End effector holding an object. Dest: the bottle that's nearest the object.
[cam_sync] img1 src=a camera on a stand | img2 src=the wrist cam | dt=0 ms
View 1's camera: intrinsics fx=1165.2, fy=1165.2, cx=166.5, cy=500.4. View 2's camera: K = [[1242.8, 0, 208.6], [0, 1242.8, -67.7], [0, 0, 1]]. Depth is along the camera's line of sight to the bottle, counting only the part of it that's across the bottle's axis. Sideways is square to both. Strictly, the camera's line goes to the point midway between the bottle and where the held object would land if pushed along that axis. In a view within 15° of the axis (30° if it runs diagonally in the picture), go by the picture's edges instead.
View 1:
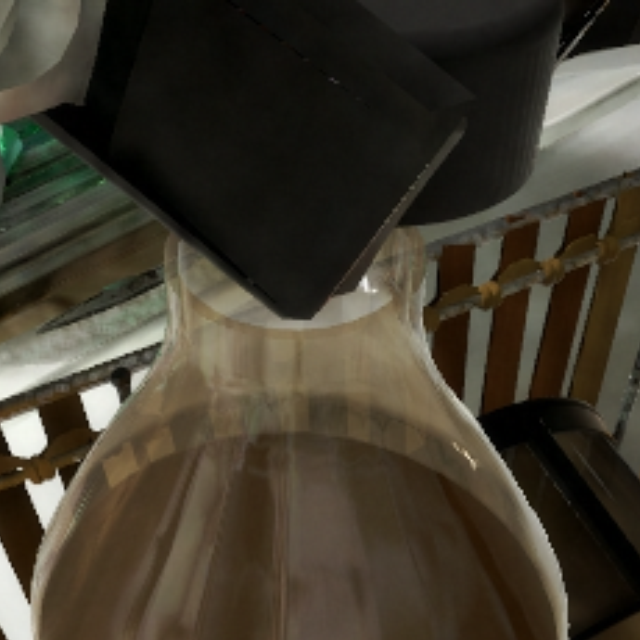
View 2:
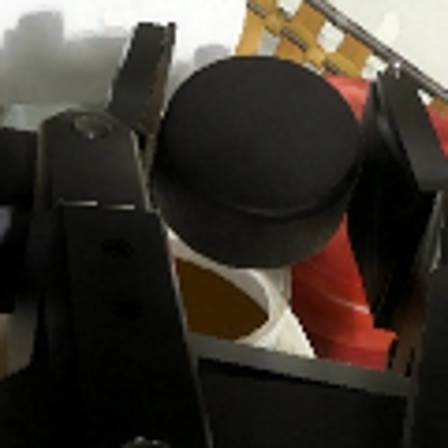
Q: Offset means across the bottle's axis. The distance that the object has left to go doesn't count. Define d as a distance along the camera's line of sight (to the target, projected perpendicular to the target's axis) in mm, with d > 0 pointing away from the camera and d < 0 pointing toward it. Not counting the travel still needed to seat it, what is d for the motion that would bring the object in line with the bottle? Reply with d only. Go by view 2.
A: -6.8

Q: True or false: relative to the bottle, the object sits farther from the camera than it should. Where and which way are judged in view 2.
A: True

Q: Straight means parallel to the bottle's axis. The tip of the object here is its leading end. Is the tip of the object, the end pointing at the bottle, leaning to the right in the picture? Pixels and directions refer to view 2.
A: Yes
